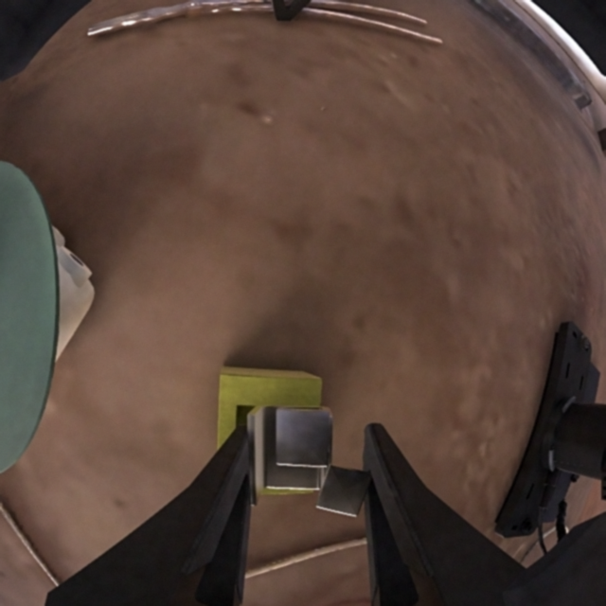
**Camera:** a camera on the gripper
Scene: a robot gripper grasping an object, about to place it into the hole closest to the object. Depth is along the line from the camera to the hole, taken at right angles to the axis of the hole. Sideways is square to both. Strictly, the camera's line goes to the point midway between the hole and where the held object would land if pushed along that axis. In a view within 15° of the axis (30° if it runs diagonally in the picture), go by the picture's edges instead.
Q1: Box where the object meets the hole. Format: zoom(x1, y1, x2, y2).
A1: zoom(210, 340, 390, 520)
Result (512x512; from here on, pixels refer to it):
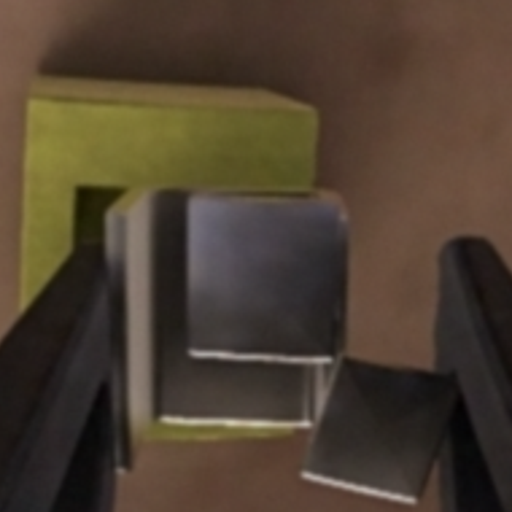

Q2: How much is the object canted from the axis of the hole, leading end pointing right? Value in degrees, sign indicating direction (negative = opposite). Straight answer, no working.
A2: +13

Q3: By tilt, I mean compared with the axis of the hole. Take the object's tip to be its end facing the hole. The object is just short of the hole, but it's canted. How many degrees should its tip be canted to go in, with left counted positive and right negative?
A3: +13°

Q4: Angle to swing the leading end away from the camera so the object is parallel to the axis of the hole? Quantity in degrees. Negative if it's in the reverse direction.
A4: -9

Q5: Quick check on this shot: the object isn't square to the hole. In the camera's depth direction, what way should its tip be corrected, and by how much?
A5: Toward the camera, 9°

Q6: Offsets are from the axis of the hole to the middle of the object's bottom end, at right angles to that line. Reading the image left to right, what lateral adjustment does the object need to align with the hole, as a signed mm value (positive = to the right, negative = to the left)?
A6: -8 mm

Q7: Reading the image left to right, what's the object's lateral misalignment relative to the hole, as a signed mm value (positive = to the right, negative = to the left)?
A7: +8 mm

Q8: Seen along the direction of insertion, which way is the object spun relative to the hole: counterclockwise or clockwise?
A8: It's spun counterclockwise.

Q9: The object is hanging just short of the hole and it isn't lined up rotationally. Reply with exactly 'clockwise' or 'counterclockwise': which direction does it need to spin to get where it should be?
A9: clockwise

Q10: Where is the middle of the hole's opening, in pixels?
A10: (166, 299)

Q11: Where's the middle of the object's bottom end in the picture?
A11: (234, 307)

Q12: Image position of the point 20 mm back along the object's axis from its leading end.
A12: (224, 361)

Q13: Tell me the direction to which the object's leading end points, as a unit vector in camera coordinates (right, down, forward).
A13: [0.02, 0.17, 0.98]

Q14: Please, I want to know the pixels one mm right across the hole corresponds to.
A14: 7.0

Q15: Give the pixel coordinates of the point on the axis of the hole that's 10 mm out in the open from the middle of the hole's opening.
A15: (177, 323)

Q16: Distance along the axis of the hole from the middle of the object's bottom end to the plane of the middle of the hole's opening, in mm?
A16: 14 mm

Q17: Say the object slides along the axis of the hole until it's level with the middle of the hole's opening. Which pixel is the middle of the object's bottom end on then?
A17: (213, 275)
